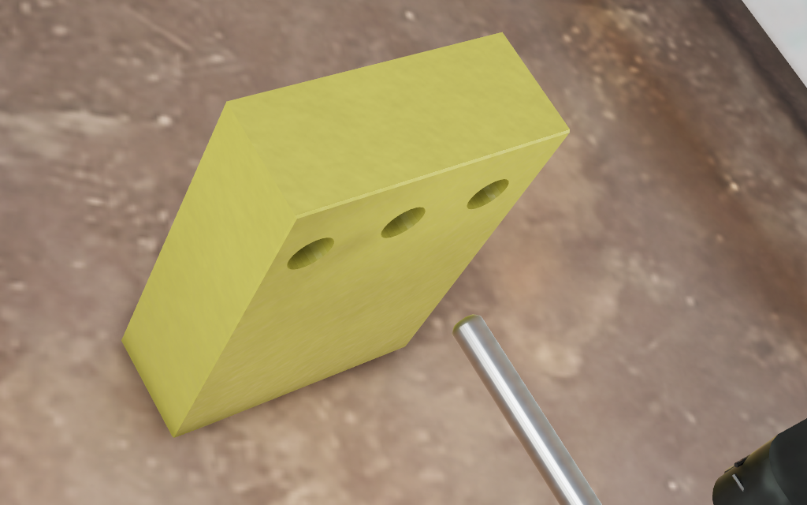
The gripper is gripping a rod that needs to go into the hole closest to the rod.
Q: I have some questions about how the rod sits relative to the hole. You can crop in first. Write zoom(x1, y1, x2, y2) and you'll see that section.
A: zoom(300, 160, 640, 500)
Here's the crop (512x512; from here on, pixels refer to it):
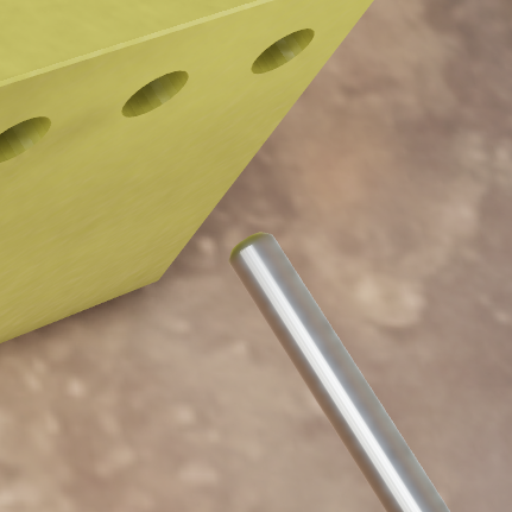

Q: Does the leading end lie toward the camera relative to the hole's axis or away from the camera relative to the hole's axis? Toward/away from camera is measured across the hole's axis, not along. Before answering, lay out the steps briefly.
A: Leading end at [247, 242], hole at [155, 94]
Gap along the axis ≈ 28.0 mm
Pushed straight in, it lands at [148, 86]
Its miss has a component of 10.3 px toward the camera
Scale that way ≈ 2.24 px/mm
Offset = 10.3 / 2.24 = 4.6 mm
Answer: toward

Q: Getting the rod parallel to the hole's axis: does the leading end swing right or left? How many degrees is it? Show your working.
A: Leading end at [247, 242]
30 mm back along its center line: [360, 420]
If it were straight, that would be at [359, 421]
The difference has a component of 1.2 px right
At about 7.23 px/mm, that's 1.2 / 7.23 = 0.2 mm
Its rear end leans asin(0.2 / 30) = 0° that way
Answer: 0 degrees

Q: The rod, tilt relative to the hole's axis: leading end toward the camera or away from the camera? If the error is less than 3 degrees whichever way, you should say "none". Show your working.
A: If it were straight, the rod would be seen about 75° from end-on
It's seen about 76° from end-on
Its rear end leans 76 - 75 = 1° away from the camera, so its leading end points toward the camera
Answer: none
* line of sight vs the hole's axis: 71 degrees
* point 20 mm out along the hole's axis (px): [224, 203]
